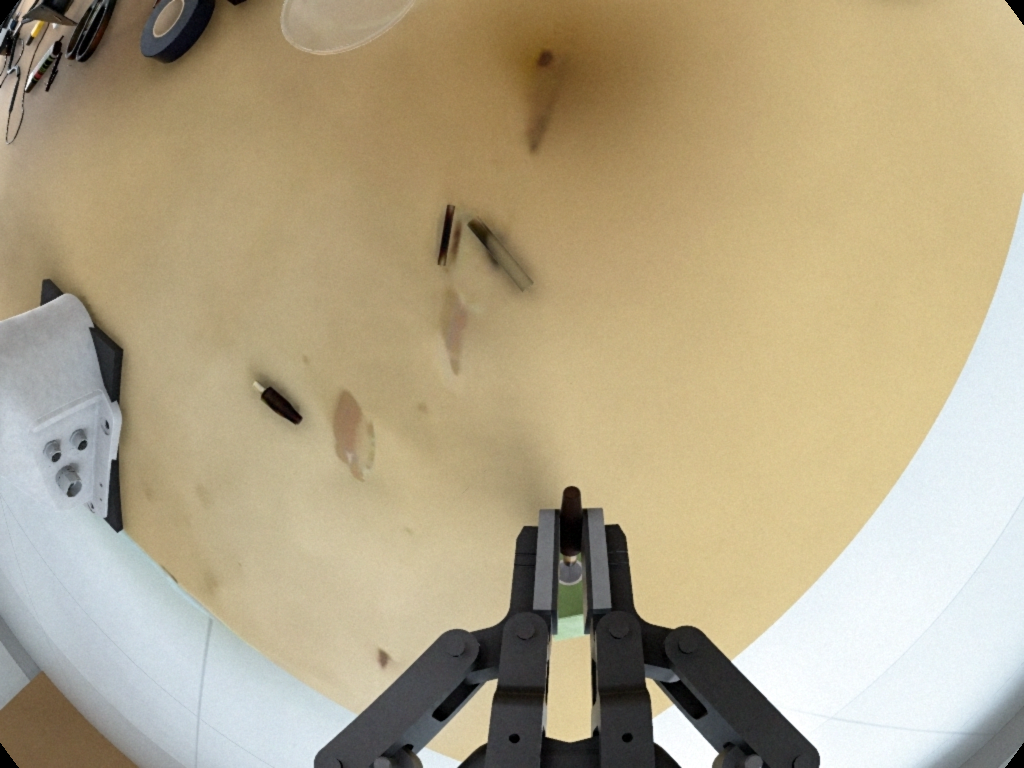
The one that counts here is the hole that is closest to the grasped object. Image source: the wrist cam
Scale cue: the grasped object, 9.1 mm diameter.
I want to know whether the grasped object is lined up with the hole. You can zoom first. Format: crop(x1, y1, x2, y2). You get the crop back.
crop(510, 470, 660, 620)
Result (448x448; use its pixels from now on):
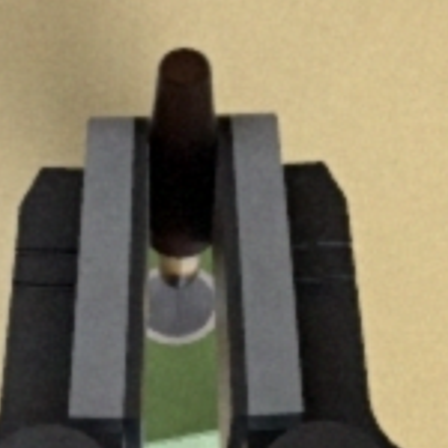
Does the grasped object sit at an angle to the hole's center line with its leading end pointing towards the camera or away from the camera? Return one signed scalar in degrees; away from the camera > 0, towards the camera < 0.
-1
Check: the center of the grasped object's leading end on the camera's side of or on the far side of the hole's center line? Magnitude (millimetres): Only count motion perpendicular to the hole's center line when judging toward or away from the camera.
Camera's side, 8 mm
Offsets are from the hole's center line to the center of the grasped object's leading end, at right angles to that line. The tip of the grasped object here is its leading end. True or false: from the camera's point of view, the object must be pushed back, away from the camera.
True
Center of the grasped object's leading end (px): (178, 272)
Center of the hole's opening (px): (176, 303)
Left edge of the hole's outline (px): (137, 302)
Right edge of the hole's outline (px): (215, 303)
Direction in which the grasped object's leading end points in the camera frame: [0.09, 0.80, 0.60]
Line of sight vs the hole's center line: 27 deg
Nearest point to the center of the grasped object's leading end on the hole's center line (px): (178, 220)
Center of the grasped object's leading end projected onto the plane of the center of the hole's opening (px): (175, 350)
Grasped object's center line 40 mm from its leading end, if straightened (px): (183, 88)
